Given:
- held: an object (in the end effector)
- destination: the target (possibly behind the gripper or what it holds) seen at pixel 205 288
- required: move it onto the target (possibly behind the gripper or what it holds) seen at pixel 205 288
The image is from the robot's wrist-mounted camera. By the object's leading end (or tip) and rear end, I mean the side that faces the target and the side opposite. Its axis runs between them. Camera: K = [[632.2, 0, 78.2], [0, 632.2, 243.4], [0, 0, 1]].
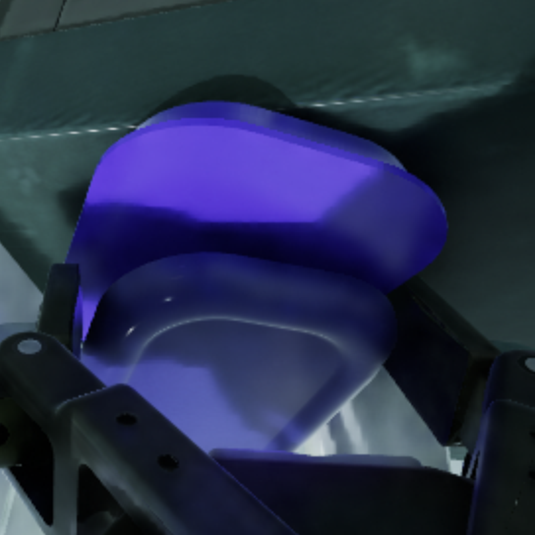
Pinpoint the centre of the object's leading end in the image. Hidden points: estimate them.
[196, 397]
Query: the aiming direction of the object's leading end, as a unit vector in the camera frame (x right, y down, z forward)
[0.05, -0.72, 0.69]
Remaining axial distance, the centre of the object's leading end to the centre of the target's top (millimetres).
17 mm
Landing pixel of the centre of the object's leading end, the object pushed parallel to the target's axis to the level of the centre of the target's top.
[204, 338]
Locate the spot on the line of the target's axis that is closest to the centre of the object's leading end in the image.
[197, 354]
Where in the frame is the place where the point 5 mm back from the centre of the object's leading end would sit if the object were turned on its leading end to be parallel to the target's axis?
[194, 415]
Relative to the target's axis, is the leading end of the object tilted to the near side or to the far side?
Far side
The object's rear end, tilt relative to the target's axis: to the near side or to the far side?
Near side
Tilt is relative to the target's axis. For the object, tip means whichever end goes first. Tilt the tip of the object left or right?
Right
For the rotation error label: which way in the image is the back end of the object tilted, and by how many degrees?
Right, 11°
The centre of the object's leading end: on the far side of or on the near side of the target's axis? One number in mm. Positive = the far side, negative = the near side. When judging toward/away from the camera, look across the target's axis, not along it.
29
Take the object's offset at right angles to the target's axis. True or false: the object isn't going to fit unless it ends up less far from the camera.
True
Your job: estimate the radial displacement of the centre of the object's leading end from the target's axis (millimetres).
29 mm
